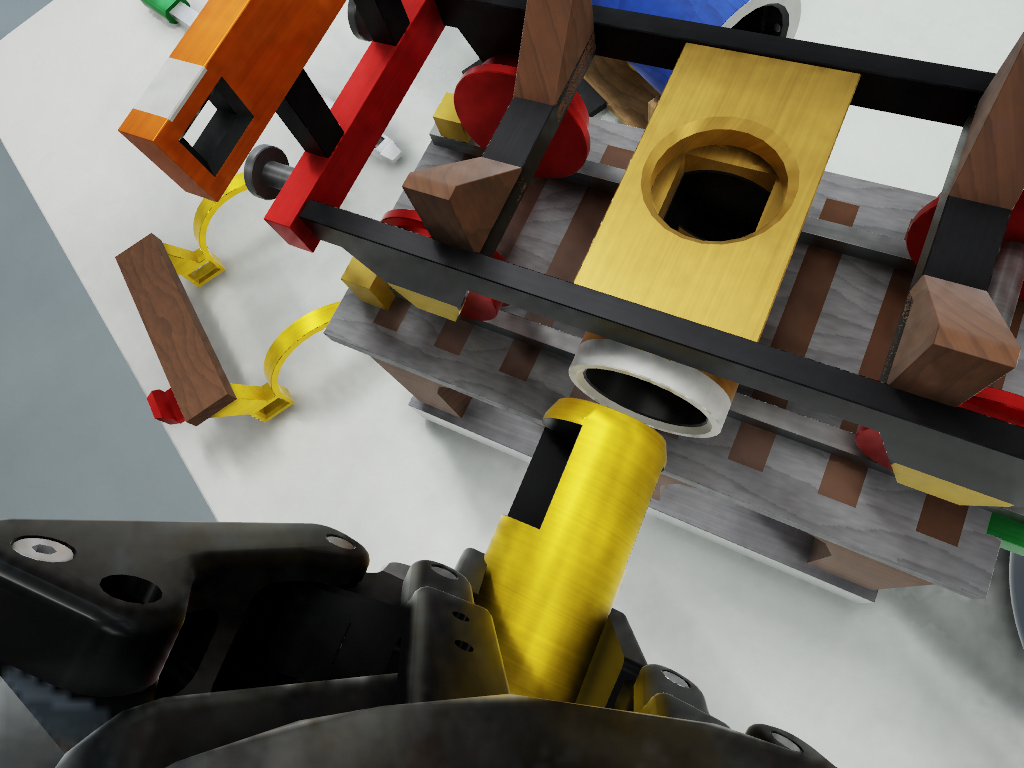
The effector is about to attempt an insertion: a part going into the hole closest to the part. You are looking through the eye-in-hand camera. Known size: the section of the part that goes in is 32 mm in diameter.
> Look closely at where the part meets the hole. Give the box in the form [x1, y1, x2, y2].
[410, 190, 940, 720]
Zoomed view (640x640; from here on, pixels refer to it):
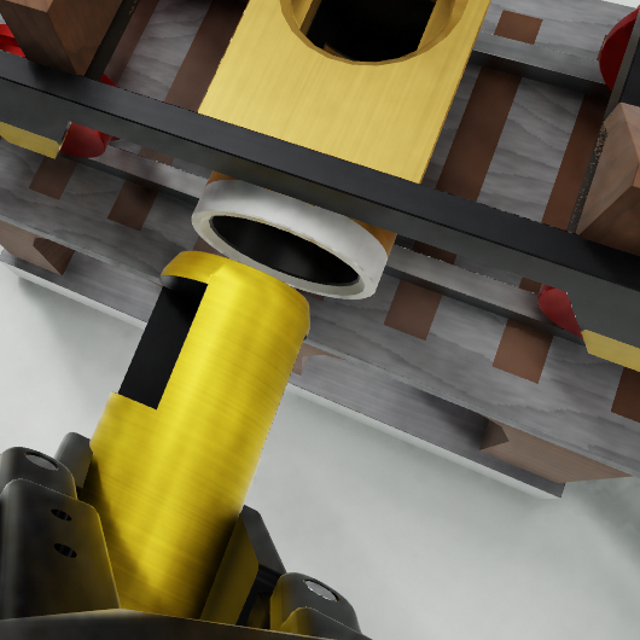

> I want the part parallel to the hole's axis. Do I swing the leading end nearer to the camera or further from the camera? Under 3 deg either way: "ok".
ok

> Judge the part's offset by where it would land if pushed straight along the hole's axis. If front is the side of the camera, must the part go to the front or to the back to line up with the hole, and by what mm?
To the back, 3 mm.

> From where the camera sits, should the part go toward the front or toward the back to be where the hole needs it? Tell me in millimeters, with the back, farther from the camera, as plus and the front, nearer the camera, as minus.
+3 mm

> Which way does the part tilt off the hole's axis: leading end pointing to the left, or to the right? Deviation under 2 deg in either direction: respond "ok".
ok

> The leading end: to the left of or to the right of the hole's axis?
Left

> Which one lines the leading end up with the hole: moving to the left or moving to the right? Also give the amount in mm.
Right, 5 mm

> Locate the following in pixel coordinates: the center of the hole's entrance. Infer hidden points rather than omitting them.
(279, 255)

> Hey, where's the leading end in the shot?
(242, 280)

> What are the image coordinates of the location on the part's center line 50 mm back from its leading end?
(148, 514)

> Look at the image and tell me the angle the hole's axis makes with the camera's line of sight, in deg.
74.9 deg

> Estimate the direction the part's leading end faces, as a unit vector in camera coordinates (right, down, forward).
[0.40, -0.89, 0.21]

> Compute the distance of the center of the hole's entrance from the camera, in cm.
16.7 cm

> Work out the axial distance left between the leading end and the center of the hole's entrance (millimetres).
9 mm

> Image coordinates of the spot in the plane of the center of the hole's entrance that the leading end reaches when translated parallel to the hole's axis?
(258, 242)

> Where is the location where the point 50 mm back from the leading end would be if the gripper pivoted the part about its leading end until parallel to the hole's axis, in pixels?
(143, 512)
